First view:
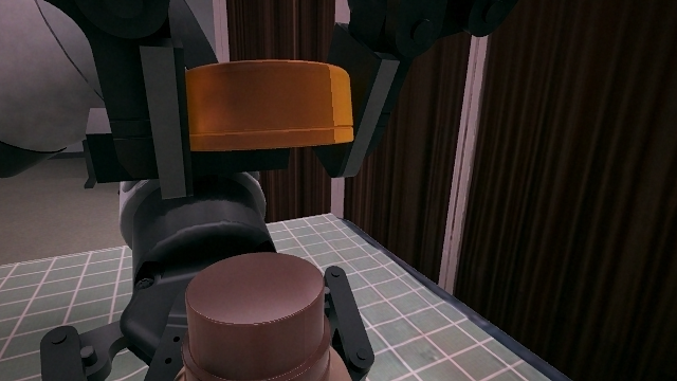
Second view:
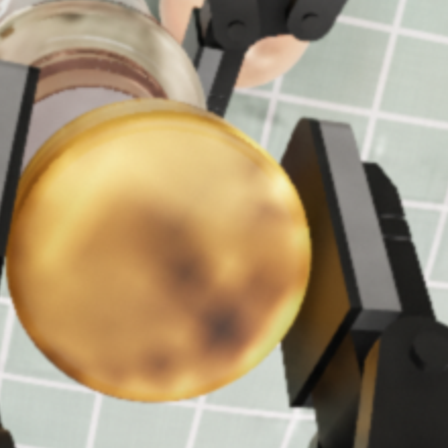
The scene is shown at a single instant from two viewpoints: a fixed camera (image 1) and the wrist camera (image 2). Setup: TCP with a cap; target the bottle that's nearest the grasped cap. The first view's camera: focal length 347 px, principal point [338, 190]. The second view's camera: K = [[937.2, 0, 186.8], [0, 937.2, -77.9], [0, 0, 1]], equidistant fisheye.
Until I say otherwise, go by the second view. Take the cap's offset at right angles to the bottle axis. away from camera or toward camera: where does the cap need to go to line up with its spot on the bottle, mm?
away from camera, 1.1 mm
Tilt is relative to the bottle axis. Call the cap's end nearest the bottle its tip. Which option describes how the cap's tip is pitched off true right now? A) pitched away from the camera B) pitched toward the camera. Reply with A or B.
A
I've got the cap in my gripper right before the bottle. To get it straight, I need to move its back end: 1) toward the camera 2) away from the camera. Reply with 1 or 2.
2
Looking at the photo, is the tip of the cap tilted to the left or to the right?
To the left.
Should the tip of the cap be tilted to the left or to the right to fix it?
The tip should be tilted to the right.
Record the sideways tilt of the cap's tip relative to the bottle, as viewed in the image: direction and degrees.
Left, 2.1°
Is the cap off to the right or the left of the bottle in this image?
The right
